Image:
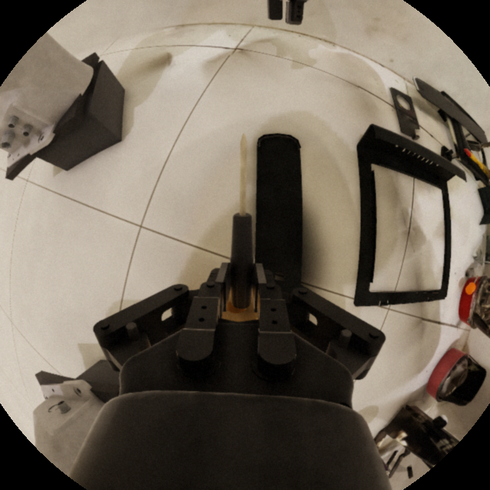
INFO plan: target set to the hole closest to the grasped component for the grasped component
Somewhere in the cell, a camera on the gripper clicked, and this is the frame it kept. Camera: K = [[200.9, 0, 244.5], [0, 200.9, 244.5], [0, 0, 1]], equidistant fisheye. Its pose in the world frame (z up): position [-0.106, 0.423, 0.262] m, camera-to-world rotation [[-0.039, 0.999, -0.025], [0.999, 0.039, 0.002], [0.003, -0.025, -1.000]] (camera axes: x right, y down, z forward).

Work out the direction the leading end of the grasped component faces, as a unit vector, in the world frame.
[0.88, 0.02, -0.48]

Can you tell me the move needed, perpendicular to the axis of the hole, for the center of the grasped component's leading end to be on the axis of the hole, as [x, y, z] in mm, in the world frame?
[0.2, -4.6, 0.5]

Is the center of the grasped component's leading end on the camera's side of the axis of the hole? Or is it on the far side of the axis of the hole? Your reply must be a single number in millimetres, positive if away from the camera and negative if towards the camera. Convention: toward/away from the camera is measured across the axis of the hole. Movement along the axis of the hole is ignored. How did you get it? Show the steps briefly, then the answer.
Leading end at (241, 304), hole at (236, 306)
Gap along the axis ≈ 2.8 mm
Pushed straight in, it lands at (241, 306)
Its miss has a component of 0.3 px away from the camera
Scale that way ≈ 0.67 px/mm
Offset = 0.3 / 0.67 = 0.4 mm
Answer: 0.4

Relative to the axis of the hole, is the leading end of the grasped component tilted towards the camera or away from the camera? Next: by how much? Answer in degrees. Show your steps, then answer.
If it were straight, the grasped component would be seen about 53° from end-on
It's seen about 46° from end-on
Its tail end leans 53 - 46 = 7° towards the camera, so its leading end points away from the camera
Answer: Away, 7°

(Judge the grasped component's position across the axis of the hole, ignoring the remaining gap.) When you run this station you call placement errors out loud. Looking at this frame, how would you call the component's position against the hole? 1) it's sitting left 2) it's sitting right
2

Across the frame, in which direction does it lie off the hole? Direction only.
right

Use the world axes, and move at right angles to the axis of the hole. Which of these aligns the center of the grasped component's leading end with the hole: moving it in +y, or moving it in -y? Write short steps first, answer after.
Move right ≈ -4.6 mm, along [-0.01, 1.00, -0.02]
Move away from the camera ≈ -0.4 mm, along [-0.36, -0.02, -0.93]
y: -4.6 × 1.0 + -0.4 × -0.02 = -4.6 mm
Answer: -y
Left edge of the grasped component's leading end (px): (232, 303)
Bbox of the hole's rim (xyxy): [225, 300, 246, 313]
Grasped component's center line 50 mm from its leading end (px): (241, 255)
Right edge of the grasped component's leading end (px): (250, 304)
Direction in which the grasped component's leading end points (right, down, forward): [-0.02, 0.89, 0.46]
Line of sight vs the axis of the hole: 52°
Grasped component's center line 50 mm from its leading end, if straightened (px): (243, 251)
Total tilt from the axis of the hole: 8°
